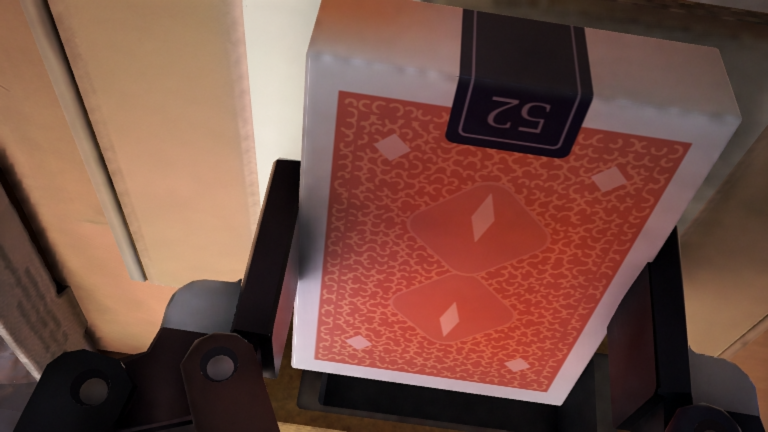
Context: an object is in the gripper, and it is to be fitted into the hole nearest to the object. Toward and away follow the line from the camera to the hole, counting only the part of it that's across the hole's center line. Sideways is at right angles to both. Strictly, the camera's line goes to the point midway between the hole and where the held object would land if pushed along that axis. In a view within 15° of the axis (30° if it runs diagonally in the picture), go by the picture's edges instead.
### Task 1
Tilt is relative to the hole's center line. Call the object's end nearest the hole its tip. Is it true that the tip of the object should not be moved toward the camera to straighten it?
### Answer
Yes
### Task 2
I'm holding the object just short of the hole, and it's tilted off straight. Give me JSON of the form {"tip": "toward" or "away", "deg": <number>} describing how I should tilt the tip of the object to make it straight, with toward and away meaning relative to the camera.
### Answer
{"tip": "away", "deg": 8}
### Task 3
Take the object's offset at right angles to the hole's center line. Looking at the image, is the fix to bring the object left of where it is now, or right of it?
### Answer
The fix is to bring it right.
